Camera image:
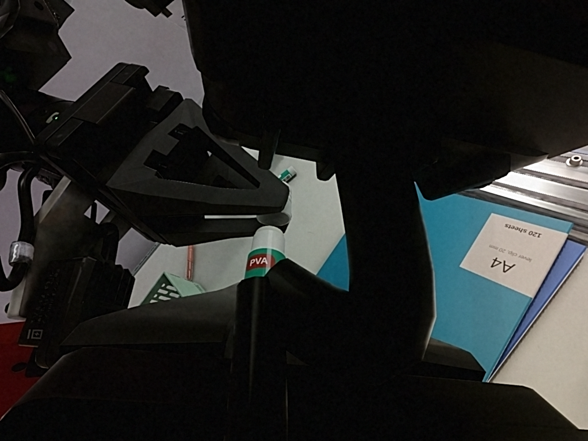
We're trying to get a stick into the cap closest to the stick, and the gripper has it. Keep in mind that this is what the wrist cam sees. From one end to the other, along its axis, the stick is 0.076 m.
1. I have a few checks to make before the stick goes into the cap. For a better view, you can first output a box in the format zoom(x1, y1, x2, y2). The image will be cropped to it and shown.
zoom(210, 180, 310, 280)
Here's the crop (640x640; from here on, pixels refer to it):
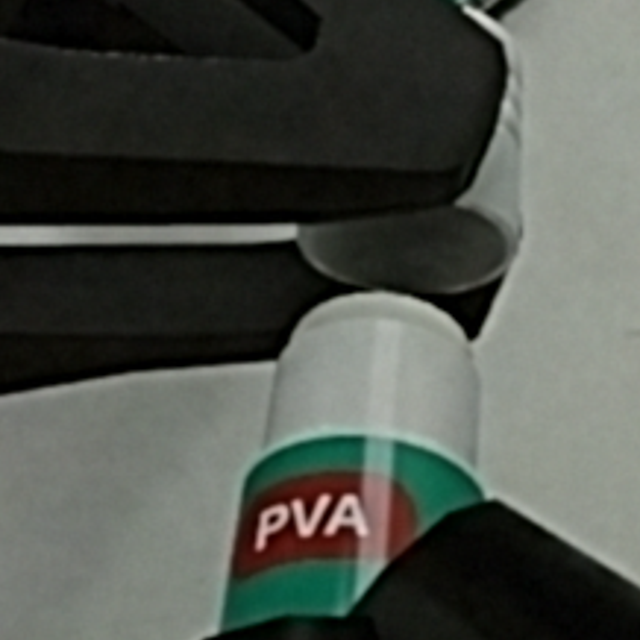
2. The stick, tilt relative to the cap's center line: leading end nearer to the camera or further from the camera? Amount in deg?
14 deg further
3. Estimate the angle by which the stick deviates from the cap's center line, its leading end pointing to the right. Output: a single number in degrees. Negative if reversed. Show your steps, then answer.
Leading end at x=382, y=348
20 mm back along its center line: x=360, y=548
If it were straight, that would be at x=368, y=576
The difference has a component of 9.1 px to the left
At about 12.79 px/mm, that's 9.1 / 12.79 = 0.7 mm
Its tail end leans asin(0.7 / 20) = 2° that way, so its leading end points to the right
=> 2
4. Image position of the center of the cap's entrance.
x=408, y=246
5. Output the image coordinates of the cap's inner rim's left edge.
x=306, y=240
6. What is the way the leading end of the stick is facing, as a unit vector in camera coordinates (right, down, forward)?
[0.02, -0.74, 0.68]
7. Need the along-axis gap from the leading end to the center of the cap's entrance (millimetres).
9.9
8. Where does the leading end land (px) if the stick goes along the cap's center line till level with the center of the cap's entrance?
x=388, y=246
